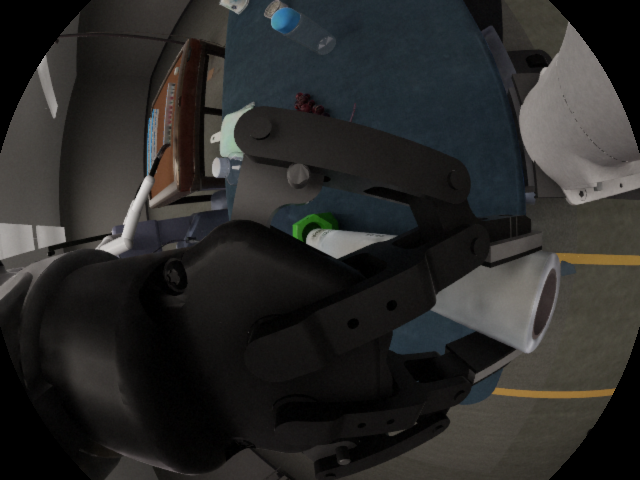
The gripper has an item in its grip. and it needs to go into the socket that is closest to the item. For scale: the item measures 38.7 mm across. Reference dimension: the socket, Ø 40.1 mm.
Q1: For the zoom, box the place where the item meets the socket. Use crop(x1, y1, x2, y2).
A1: crop(270, 190, 370, 290)
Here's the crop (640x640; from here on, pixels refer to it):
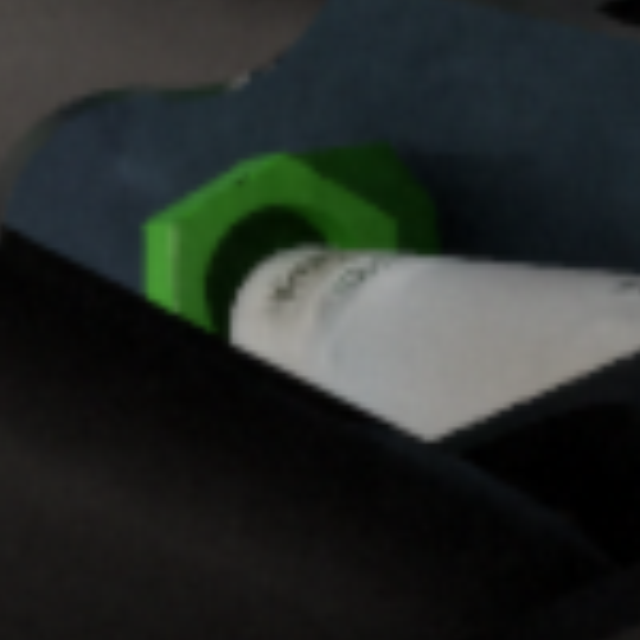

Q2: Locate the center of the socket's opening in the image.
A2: (288, 288)

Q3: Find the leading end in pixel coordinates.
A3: (309, 329)

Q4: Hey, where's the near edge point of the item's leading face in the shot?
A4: (230, 314)

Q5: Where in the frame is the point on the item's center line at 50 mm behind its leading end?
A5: (377, 348)

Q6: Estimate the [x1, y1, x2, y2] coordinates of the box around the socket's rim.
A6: [204, 202, 369, 374]

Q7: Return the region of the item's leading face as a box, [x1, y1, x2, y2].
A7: [229, 246, 387, 410]

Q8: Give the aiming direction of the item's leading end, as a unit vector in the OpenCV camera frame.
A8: [-0.28, -0.07, 0.96]

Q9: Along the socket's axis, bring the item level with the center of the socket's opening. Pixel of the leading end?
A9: (308, 328)

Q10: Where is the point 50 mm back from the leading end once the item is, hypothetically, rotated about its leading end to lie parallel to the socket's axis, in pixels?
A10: (381, 345)

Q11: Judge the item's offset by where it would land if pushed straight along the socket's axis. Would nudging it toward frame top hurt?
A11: No

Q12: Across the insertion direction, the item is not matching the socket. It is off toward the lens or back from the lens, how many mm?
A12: Back from the lens, 6.7 mm.
